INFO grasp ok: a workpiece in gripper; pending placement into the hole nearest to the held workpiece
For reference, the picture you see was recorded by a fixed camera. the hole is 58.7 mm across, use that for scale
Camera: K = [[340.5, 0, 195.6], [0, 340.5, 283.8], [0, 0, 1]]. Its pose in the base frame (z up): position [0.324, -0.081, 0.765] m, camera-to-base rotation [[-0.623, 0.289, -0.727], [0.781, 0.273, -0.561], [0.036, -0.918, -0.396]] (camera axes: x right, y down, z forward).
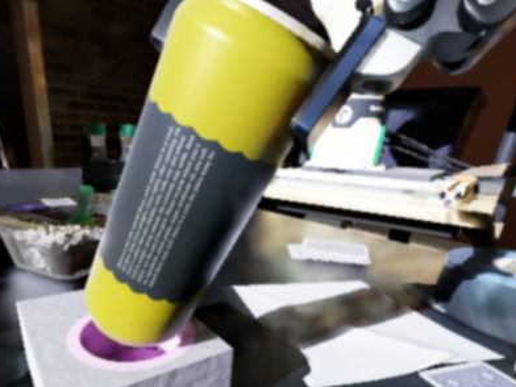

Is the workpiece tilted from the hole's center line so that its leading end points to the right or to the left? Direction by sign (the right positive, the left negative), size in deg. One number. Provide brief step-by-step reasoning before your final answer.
Leading end at [132, 313]
50 mm back along its center line: [165, 242]
If it were straight, that would be at [129, 225]
The difference has a component of 34.5 px to the right
At about 2.05 px/mm, that's 34.5 / 2.05 = 16.8 mm
Its tail end leans asin(16.8 / 50) = 20° that way, so its leading end points to the left
=> -20

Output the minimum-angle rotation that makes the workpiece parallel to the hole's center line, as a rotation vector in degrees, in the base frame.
[25, 4, 0]

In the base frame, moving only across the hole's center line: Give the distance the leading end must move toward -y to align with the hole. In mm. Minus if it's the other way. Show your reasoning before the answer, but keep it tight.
Move to the right ≈ -0.4 mm, along [-0.76, 0.65, 0.00]
Move away from the viewer ≈ 0.6 mm, along [-0.65, -0.76, 0.00]
y: -0.4 × 0.65 + 0.6 × -0.76 = -0.7 mm
=> 0.7

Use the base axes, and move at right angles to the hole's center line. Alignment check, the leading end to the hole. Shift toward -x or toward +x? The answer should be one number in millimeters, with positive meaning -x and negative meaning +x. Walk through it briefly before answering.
Move to the right ≈ -0.4 mm, along [-0.76, 0.65, 0.00]
Move away from the viewer ≈ 0.6 mm, along [-0.65, -0.76, 0.00]
x: -0.4 × -0.76 + 0.6 × -0.65 = -0.1 mm
=> 0.1

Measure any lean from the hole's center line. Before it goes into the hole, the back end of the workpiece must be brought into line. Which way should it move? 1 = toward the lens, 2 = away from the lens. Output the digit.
2

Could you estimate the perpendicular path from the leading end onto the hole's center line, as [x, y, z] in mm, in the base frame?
[0.0, -0.7, 0.0]

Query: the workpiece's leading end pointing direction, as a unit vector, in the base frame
[0.08, -0.43, -0.90]
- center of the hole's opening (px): [132, 331]
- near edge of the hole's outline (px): [134, 361]
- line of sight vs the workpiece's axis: 48°
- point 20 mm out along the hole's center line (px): [131, 300]
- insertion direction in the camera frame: [-0.04, 0.92, 0.40]
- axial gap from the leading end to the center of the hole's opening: 12.1 mm
